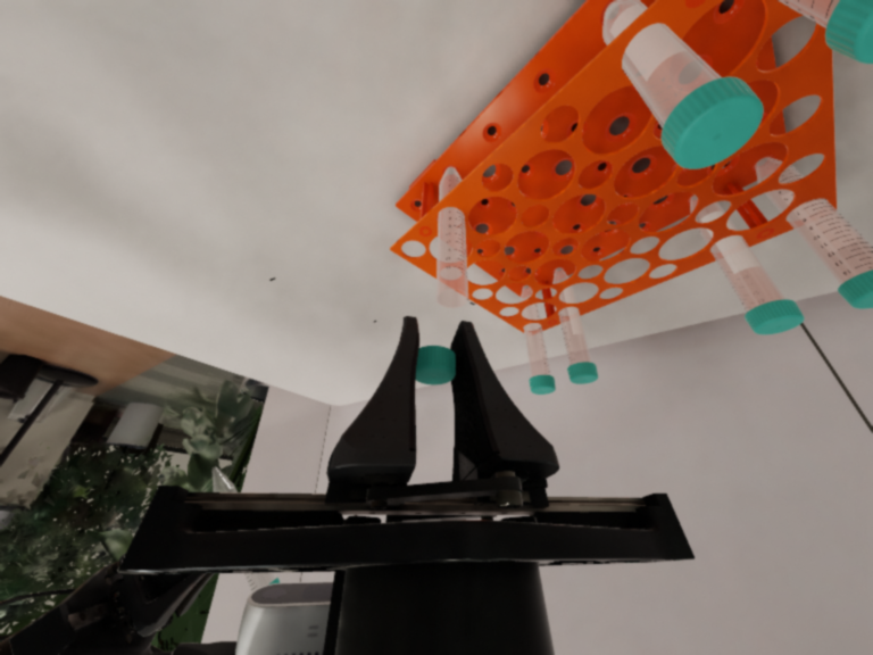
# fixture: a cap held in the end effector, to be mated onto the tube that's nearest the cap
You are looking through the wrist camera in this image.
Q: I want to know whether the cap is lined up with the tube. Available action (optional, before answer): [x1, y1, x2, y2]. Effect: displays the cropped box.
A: [360, 260, 510, 410]
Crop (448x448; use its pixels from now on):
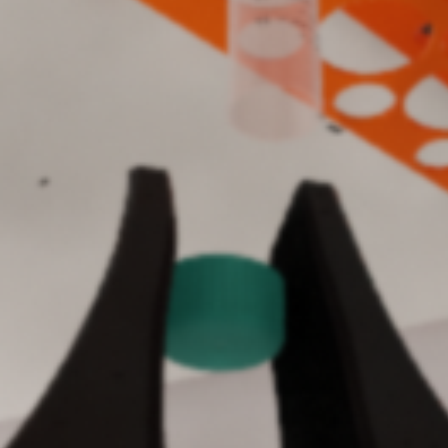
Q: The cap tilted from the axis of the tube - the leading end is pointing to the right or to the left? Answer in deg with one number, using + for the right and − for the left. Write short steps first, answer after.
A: Leading end at (219, 287)
10 mm back along its center line: (218, 343)
If it were straight, that would be at (217, 344)
The difference has a component of 1.6 px to the right
At about 6.4 px/mm, that's 1.6 / 6.4 = 0.2 mm
Its rear end leans asin(0.2 / 10) = 1° that way, so its leading end points to the left
Final answer: -1
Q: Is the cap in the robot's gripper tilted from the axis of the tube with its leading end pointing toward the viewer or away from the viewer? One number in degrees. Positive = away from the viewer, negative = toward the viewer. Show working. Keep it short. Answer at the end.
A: Leading end at (219, 287)
10 mm back along its center line: (218, 343)
If it were straight, that would be at (217, 344)
The difference has a component of 1.5 px toward the viewer
At about 2.51 px/mm, that's 1.5 / 2.51 = 0.6 mm
Its rear end leans asin(0.6 / 10) = 3° that way, so its leading end points away from the viewer
Final answer: 3
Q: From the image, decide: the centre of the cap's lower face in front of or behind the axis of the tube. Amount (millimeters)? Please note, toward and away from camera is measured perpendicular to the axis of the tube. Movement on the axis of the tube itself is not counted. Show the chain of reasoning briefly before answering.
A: Leading end at (219, 287), tube at (274, 114)
Gap along the axis ≈ 29.6 mm
Pushed straight on, it lands at (224, 138)
Its miss has a component of 24.7 px away from the viewer
Scale that way ≈ 3.37 px/mm
Offset = 24.7 / 3.37 = 7.3 mm
Final answer: Behind, 7.3 mm
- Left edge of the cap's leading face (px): (153, 287)
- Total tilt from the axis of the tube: 4 degrees
